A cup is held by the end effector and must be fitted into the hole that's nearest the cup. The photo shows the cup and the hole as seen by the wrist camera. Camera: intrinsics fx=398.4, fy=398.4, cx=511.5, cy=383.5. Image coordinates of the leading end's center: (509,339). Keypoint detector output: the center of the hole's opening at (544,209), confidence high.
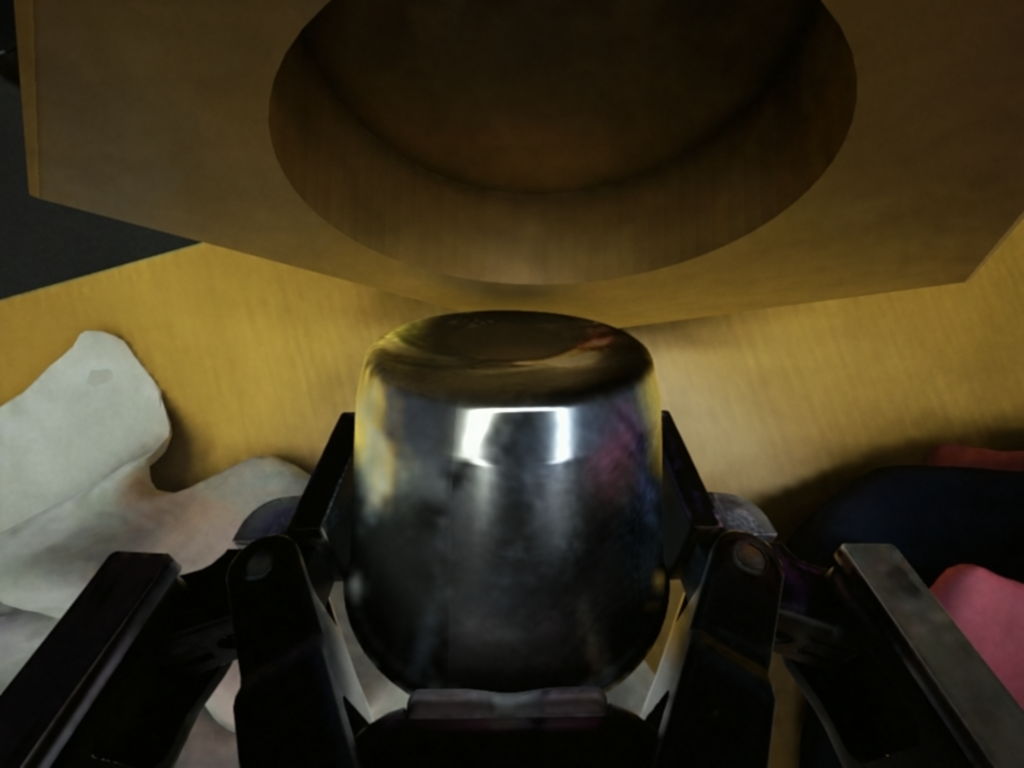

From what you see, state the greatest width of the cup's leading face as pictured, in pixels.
289 px

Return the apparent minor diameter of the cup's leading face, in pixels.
91 px

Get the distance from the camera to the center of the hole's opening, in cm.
6.3 cm

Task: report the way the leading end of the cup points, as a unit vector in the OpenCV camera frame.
[0.01, -0.92, -0.40]

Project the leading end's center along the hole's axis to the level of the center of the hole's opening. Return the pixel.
(510,271)

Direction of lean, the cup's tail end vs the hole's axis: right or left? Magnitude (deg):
Left, 1°

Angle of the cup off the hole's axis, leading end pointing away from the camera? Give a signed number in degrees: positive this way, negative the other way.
-28

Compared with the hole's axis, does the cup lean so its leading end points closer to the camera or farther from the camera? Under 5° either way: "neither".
Closer

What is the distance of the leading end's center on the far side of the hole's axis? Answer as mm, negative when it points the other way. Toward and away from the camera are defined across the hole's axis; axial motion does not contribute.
25.6

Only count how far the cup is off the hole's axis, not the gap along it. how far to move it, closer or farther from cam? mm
closer, 25.6 mm

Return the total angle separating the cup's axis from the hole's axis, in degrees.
28°
